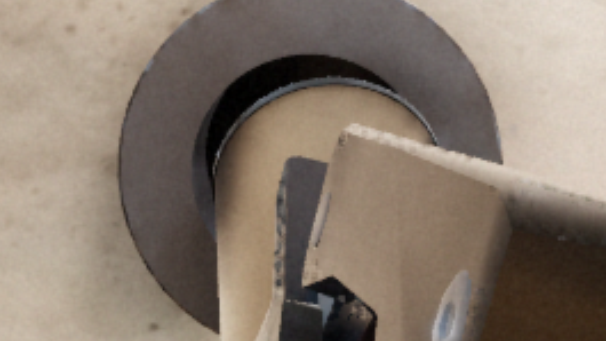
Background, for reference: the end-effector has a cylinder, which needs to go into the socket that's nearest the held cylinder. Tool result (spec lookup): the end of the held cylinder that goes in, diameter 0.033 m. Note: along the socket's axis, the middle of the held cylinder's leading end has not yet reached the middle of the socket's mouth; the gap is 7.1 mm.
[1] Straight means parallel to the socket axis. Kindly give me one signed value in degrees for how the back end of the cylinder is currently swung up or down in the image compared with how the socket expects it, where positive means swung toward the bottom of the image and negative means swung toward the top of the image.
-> +21°
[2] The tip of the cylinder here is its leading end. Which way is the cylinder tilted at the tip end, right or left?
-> Left
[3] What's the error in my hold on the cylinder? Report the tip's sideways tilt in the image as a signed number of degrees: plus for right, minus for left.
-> -7°
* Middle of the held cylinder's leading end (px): (327, 180)
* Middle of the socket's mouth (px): (308, 171)
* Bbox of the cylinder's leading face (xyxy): [212, 77, 442, 277]
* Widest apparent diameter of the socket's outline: 236 px
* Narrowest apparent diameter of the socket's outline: 230 px
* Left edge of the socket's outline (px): (191, 170)
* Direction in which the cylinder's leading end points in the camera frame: [-0.04, -0.52, 0.85]
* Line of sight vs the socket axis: 8°
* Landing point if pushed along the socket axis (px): (328, 174)
